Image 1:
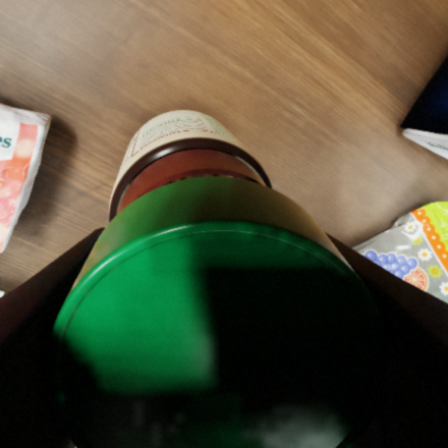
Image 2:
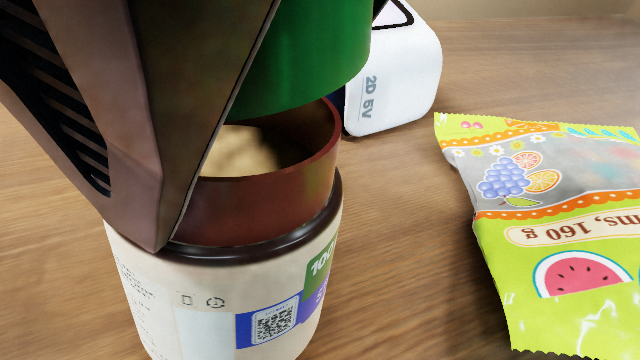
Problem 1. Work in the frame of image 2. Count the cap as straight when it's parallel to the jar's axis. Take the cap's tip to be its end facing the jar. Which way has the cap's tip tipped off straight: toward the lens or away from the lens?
Away from the lens, by 3°.
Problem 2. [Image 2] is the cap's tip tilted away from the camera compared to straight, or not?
yes
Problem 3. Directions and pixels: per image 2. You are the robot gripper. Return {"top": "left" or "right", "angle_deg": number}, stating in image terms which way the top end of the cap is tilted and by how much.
{"top": "left", "angle_deg": 7}
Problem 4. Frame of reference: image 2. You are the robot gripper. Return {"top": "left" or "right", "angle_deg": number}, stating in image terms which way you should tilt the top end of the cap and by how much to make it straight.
{"top": "right", "angle_deg": 7}
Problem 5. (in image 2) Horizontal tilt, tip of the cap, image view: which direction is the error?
Right
